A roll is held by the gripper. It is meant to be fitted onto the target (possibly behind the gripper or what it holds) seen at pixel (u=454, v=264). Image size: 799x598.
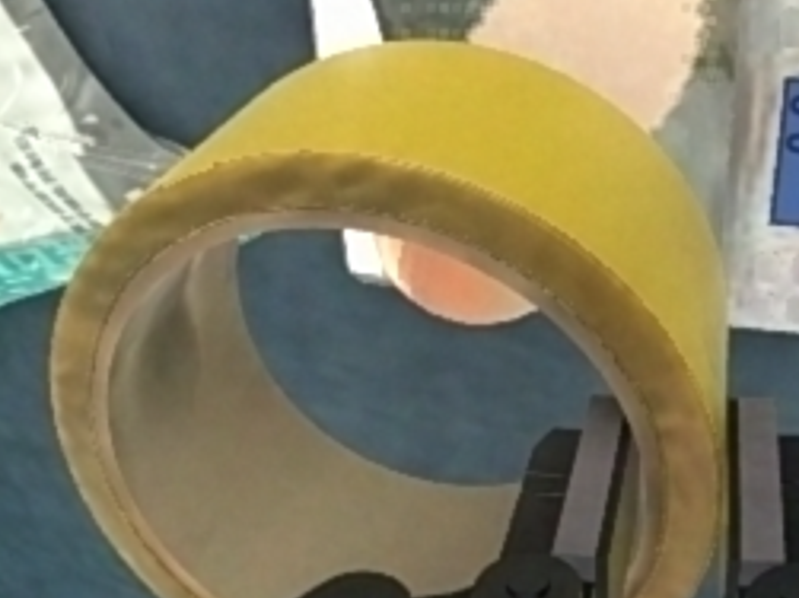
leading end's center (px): (443, 309)
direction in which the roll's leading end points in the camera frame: [0.20, -0.31, 0.93]
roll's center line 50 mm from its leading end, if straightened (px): (347, 518)
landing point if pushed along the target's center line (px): (466, 259)
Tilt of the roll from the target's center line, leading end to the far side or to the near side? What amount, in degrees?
far side, 13 degrees
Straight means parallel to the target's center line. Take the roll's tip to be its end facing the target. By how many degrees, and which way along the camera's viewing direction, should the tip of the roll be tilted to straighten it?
13° toward the camera
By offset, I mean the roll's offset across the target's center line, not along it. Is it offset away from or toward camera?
Toward
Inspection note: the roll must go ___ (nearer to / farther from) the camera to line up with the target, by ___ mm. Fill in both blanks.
Farther from, 3 mm
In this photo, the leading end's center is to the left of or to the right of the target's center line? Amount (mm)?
right, 2 mm
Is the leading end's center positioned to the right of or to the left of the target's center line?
right
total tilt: 13 degrees
